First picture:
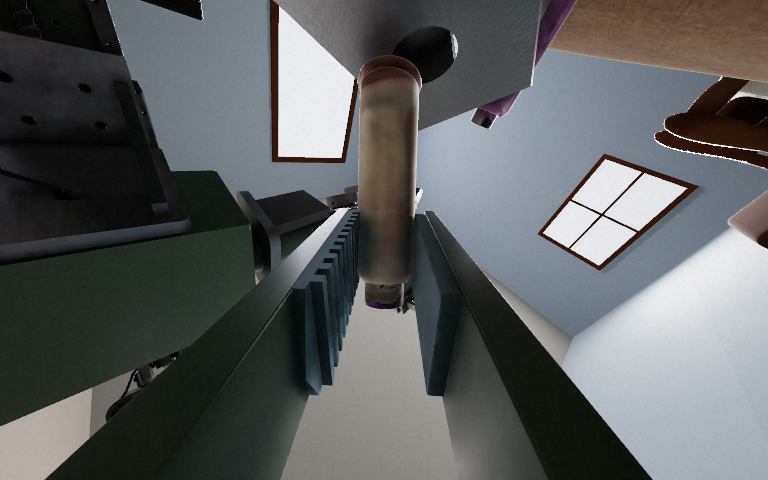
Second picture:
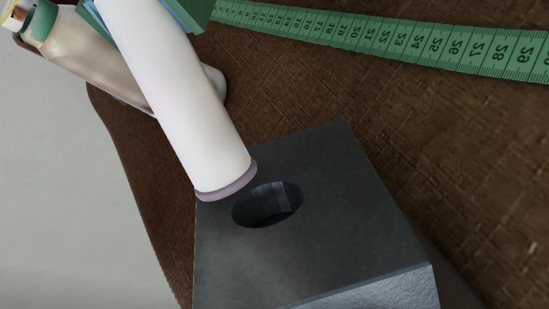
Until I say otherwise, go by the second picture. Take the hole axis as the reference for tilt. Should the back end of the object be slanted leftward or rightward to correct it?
It should be slanted rightward.

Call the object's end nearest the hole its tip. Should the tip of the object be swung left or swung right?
It should be swung left.

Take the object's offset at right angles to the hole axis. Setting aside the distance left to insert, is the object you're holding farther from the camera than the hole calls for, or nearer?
Farther

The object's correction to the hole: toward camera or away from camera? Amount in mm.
Toward camera, 9.8 mm.

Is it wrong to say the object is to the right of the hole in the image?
Yes

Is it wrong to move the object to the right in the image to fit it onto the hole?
No

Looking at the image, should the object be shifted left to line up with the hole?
No

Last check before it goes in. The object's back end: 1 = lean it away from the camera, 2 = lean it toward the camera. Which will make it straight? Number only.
2

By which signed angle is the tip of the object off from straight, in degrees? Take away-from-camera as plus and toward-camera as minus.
-5.1°

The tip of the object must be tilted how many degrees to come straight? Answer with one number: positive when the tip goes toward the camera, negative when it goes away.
-5.1°
